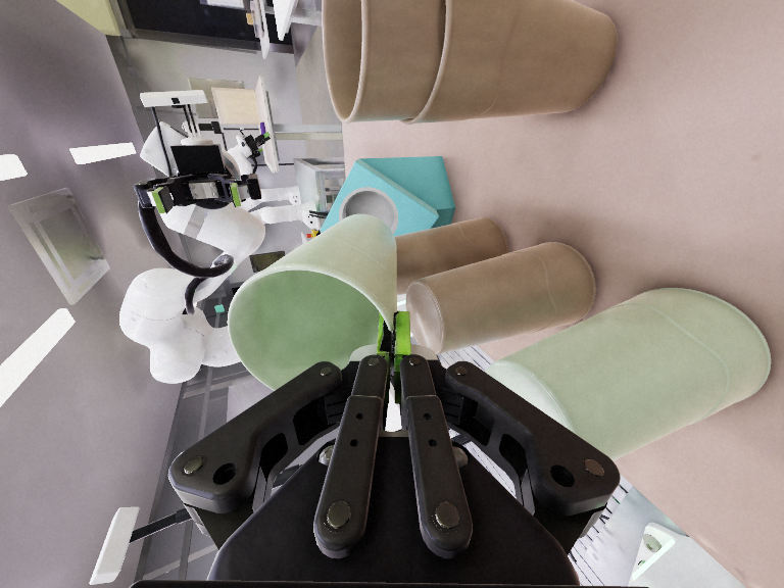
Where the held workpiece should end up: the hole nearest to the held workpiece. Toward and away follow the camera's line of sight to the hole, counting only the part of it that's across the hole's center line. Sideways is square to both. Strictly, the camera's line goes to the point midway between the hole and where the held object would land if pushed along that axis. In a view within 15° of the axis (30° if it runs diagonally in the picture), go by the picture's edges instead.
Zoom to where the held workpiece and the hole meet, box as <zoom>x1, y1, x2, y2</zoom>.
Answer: <zoom>310, 120, 550, 360</zoom>
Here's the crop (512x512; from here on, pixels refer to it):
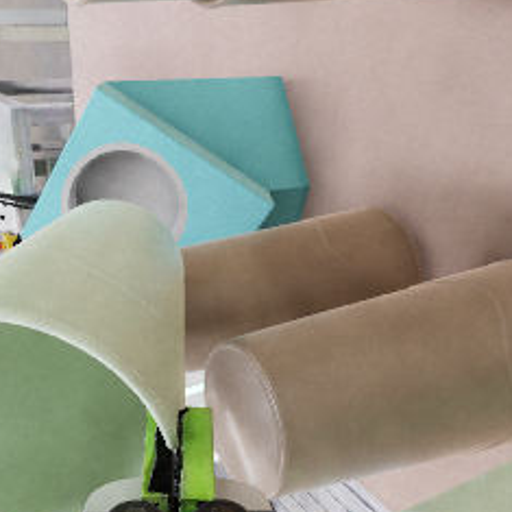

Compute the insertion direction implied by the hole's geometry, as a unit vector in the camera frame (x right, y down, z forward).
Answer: [0.03, -0.49, 0.87]

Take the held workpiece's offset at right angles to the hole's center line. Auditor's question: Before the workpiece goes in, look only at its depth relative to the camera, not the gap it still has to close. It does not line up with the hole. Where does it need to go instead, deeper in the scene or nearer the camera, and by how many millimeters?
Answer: Deeper in the scene, 4 mm

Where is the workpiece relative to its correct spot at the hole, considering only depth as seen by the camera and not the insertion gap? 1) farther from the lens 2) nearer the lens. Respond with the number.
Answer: 2

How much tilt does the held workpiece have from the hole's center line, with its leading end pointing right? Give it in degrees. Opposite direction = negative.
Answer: 4

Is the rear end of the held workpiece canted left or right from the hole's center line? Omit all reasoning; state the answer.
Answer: Left

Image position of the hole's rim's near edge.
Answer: (143,154)

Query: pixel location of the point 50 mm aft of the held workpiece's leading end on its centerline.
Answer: (92,309)

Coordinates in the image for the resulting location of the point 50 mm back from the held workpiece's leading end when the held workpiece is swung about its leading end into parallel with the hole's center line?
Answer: (99,313)

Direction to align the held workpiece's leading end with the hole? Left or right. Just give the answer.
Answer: Left

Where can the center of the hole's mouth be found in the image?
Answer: (124,209)

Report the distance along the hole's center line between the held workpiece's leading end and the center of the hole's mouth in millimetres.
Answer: Hard to tell from this far: about 107 to 149 mm. A closer look would settle it.

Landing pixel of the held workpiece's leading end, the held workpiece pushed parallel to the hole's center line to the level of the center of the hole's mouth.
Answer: (134,206)

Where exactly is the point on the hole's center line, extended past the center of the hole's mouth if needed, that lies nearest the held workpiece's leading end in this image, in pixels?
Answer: (100,273)

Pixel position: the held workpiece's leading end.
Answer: (113,269)

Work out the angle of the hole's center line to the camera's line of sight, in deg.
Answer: 16°

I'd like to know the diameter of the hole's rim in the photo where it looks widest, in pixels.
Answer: 115 px

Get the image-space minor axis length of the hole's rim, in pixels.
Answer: 110 px

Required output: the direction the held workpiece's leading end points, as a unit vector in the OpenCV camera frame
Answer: [0.08, -0.46, 0.88]
